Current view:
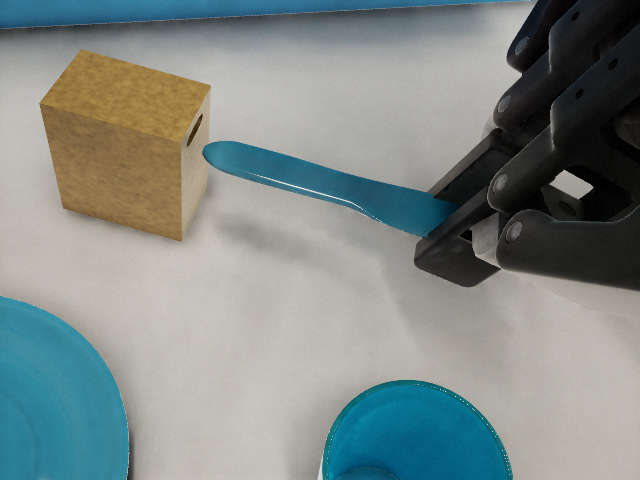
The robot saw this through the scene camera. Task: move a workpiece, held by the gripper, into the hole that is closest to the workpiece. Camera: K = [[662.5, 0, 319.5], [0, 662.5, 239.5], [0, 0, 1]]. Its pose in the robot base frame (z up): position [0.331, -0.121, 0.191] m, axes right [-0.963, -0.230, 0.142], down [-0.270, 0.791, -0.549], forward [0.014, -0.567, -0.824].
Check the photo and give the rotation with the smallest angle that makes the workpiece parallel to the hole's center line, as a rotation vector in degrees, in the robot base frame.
[0, -1, 1]
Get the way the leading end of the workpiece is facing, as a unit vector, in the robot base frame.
[1.00, -0.01, -0.02]
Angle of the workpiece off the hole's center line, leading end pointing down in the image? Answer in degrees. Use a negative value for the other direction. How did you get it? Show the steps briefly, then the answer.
Leading end at (203, 149)
50 mm back along its center line: (364, 193)
If it were straight, that would be at (364, 194)
The difference has a component of 1.0 px up in the image
At about 3.36 px/mm, that's 1.0 / 3.36 = 0.3 mm
Its back end leans asin(0.3 / 50) = 0° that way
Final answer: 0
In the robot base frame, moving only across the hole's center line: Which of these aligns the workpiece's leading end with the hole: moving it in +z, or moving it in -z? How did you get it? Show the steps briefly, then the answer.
Move down in the image ≈ -4.9 mm, along [0.00, 0.77, -0.64]
Move away from the camera ≈ -2.2 mm, along [0.00, -0.64, -0.77]
z: -4.9 × -0.64 + -2.2 × -0.77 = 4.8 mm
Final answer: +z
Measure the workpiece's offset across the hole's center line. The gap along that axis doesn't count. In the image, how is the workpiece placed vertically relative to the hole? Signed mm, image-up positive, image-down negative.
-4.9 mm
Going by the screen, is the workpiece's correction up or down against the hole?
The correction is up on the screen.
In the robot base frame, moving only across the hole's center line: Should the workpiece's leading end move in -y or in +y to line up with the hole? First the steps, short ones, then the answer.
Move down in the image ≈ -4.9 mm, along [0.00, 0.77, -0.64]
Move away from the camera ≈ -2.2 mm, along [0.00, -0.64, -0.77]
y: -4.9 × 0.77 + -2.2 × -0.64 = -2.4 mm
Final answer: -y
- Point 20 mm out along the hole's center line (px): (259, 148)
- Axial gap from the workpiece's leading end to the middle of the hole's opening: 3.6 mm
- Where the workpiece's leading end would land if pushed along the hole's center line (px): (192, 146)
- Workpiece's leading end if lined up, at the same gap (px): (206, 133)
